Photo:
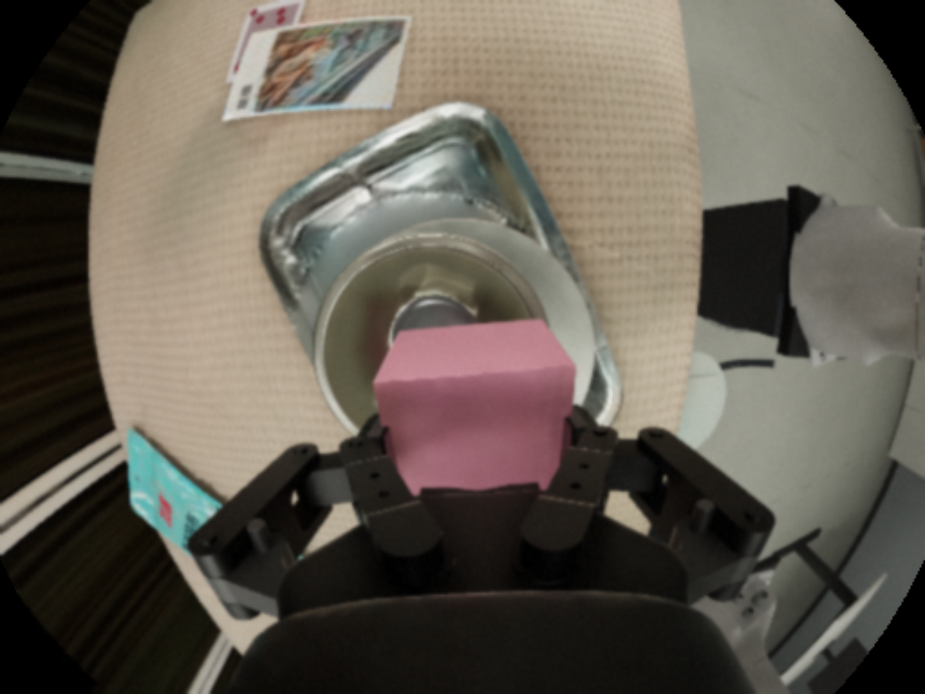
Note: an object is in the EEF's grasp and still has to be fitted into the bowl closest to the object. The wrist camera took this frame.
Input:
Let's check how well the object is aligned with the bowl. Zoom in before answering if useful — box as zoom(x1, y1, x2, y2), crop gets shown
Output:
zoom(230, 110, 790, 670)
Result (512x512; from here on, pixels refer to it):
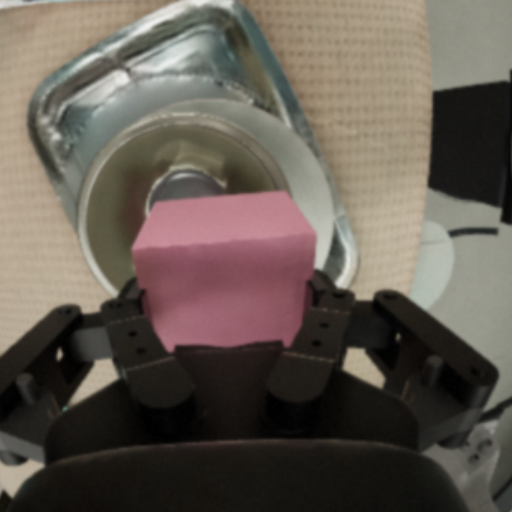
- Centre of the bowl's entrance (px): (182, 228)
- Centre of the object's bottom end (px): (223, 254)
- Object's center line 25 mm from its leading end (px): (225, 277)
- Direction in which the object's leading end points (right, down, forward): [0.00, -0.36, 0.93]
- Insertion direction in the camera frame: [-0.01, -0.23, 0.97]
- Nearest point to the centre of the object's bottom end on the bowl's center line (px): (180, 233)
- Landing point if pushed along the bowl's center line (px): (222, 247)
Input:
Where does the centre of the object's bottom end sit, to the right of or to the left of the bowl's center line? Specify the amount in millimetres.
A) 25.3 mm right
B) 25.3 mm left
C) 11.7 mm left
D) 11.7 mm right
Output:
A
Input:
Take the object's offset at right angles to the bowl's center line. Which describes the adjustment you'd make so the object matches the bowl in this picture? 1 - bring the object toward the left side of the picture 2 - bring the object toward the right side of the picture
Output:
1
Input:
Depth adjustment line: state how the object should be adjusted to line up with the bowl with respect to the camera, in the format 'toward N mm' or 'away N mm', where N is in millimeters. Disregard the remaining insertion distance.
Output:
toward 10.1 mm
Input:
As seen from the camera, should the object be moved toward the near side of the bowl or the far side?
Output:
near
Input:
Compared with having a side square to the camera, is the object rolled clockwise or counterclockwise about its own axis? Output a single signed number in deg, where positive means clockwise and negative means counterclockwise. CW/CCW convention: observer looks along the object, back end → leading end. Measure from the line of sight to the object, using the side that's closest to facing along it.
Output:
0.2
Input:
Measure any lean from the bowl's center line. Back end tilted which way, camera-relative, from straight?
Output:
Away from the camera.
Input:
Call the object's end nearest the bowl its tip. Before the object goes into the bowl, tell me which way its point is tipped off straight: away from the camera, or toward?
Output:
Toward
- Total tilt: 8.0 degrees
